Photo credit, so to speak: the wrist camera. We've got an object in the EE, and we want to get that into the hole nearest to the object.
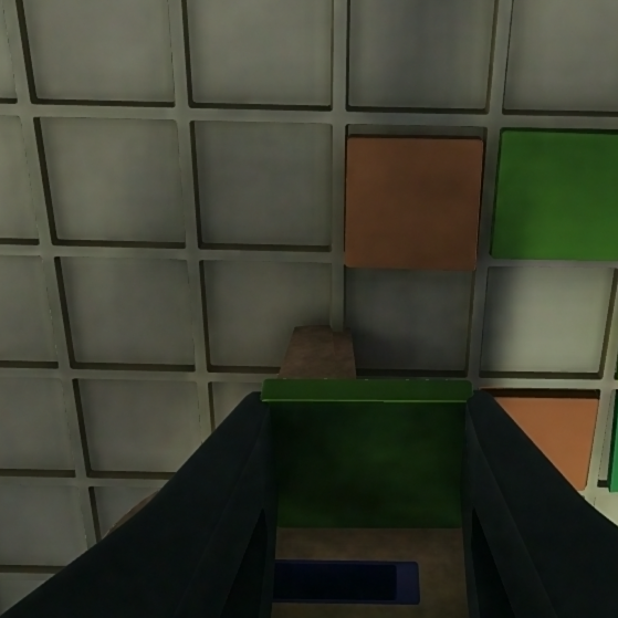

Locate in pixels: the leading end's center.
(369, 517)
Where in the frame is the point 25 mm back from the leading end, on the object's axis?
(371, 396)
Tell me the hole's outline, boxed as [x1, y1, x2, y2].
[184, 561, 397, 600]
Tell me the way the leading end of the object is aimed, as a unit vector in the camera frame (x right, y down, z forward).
[-0.02, 0.77, 0.64]
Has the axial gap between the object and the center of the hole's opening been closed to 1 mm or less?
no
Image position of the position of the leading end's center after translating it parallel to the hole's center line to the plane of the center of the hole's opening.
(368, 561)
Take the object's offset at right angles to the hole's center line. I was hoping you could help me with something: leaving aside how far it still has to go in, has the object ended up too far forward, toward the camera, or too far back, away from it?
back
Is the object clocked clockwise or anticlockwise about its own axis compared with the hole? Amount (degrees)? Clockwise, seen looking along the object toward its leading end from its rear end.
anticlockwise, 1°
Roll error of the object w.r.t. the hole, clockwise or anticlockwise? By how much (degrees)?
anticlockwise, 1°
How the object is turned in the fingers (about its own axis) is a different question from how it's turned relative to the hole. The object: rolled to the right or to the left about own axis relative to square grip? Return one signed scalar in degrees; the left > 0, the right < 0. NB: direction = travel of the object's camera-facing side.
0
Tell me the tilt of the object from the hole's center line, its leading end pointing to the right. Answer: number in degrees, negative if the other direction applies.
+1
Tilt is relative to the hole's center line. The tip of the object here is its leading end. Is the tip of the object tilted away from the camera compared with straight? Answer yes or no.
yes
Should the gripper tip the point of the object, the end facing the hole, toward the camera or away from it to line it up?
Toward the camera
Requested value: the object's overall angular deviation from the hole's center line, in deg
13°
